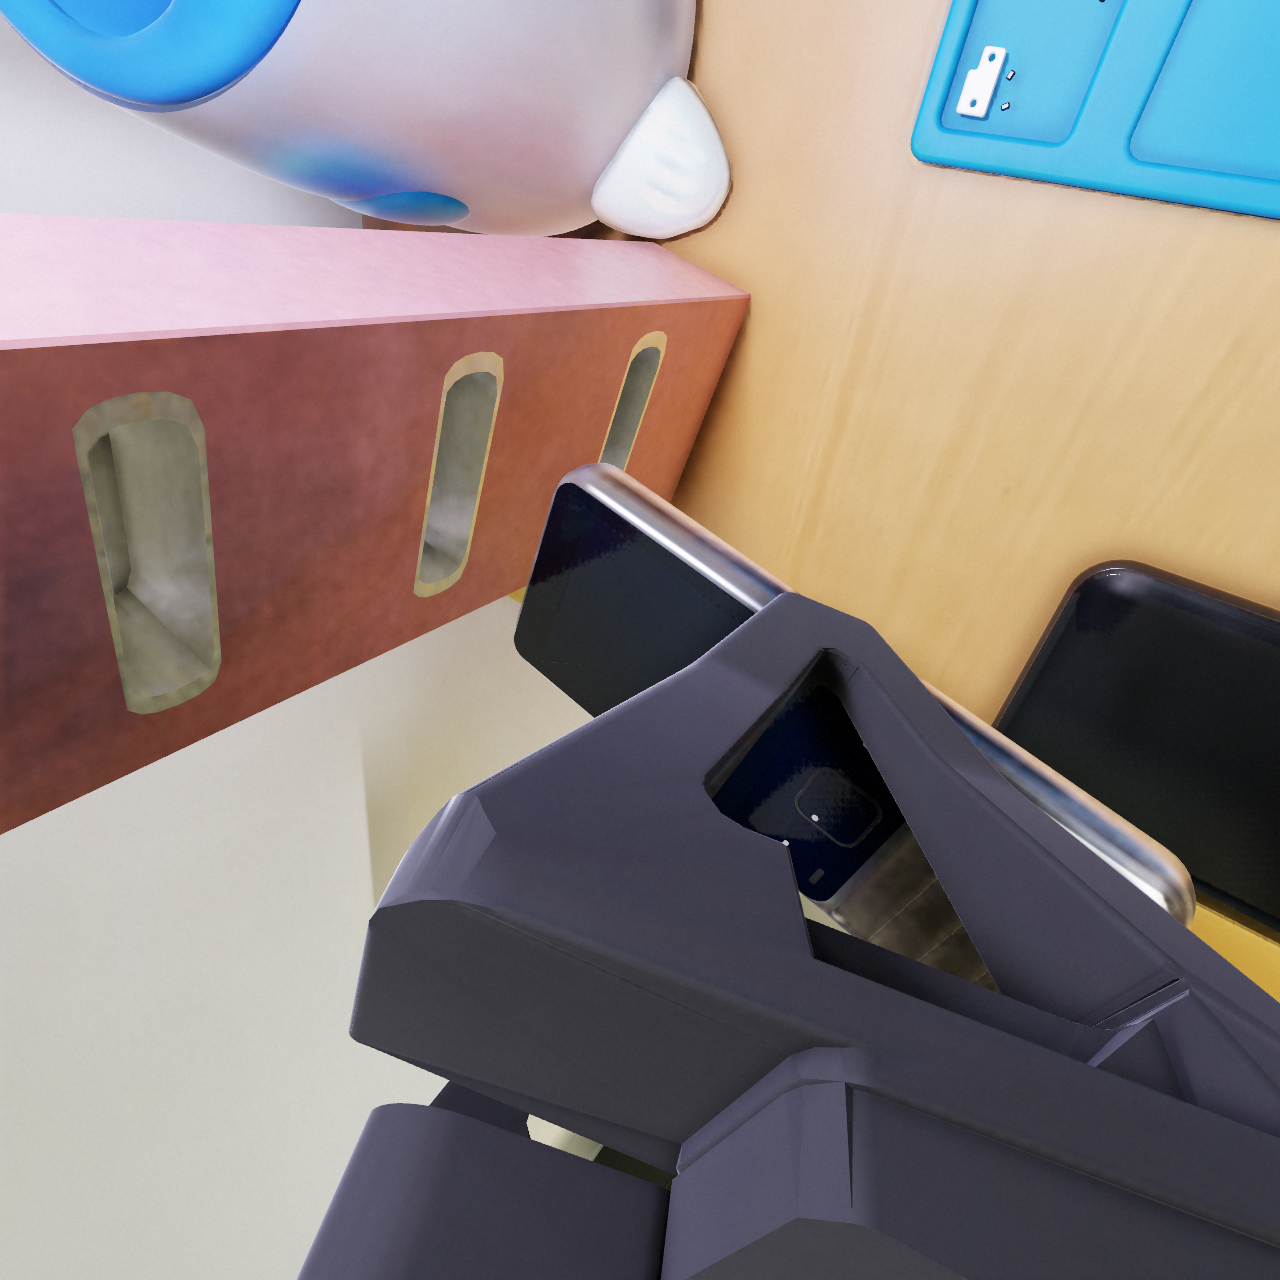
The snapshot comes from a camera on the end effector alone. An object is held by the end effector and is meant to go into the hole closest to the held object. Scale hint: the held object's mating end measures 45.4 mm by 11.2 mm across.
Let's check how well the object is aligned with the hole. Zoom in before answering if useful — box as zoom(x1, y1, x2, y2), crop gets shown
zoom(240, 220, 960, 940)
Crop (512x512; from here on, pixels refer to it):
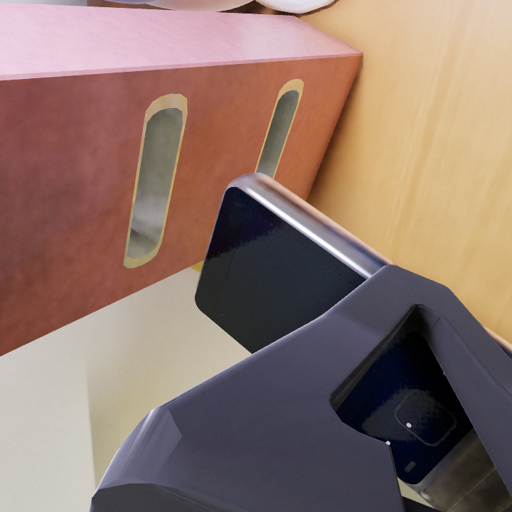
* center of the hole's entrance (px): x=154, y=189
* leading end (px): x=216, y=236
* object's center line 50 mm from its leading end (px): x=368, y=354
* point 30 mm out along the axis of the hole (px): x=234, y=249
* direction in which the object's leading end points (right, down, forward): [-0.76, -0.59, 0.29]
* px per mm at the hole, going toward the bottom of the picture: 3.7
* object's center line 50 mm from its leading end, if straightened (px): x=370, y=351
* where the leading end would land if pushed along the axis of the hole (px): x=157, y=192
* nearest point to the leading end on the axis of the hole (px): x=213, y=234
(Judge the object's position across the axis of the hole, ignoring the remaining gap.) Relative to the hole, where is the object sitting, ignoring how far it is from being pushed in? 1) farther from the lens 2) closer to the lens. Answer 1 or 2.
1
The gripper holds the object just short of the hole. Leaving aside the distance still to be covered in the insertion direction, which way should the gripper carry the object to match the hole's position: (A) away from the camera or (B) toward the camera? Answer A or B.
B
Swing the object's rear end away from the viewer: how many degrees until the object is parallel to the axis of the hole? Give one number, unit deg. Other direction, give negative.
0
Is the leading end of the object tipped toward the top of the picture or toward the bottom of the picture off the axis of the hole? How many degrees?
up, 1 degree
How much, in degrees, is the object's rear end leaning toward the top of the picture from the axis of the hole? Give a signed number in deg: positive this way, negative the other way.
-1
